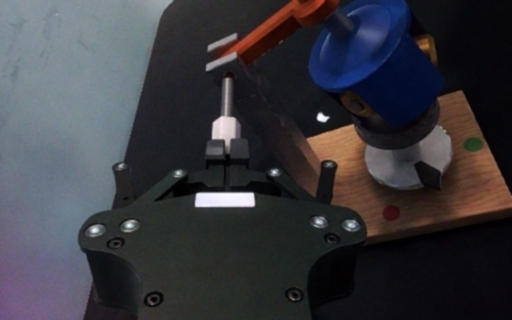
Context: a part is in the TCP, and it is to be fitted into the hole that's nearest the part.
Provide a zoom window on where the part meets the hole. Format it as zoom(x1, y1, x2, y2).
zoom(180, 40, 280, 140)
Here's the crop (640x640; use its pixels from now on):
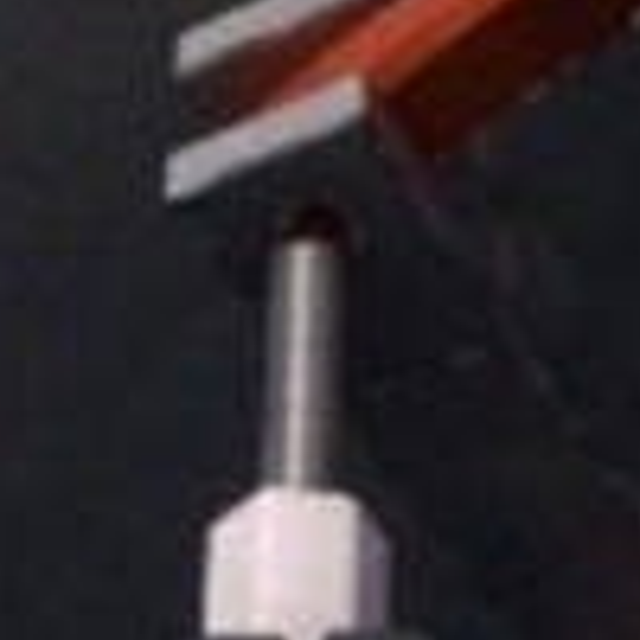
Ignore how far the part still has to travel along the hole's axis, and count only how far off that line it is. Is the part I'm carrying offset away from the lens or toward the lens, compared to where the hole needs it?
It's offset toward the lens.
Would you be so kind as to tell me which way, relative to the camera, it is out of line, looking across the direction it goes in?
Toward the camera
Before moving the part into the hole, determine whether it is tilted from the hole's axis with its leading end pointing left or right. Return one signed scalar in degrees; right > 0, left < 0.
-0.3
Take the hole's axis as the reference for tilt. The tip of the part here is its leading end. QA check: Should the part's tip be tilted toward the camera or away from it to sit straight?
The tip should be tilted 6.5° away from the camera.
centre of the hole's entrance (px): (318, 234)
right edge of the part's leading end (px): (344, 259)
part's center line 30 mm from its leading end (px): (298, 553)
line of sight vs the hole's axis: 42.6°
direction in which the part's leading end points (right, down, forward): [-0.01, -0.88, 0.48]
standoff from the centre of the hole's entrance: 8.6 mm
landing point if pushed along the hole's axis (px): (312, 188)
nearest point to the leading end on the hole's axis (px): (316, 303)
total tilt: 6.5°
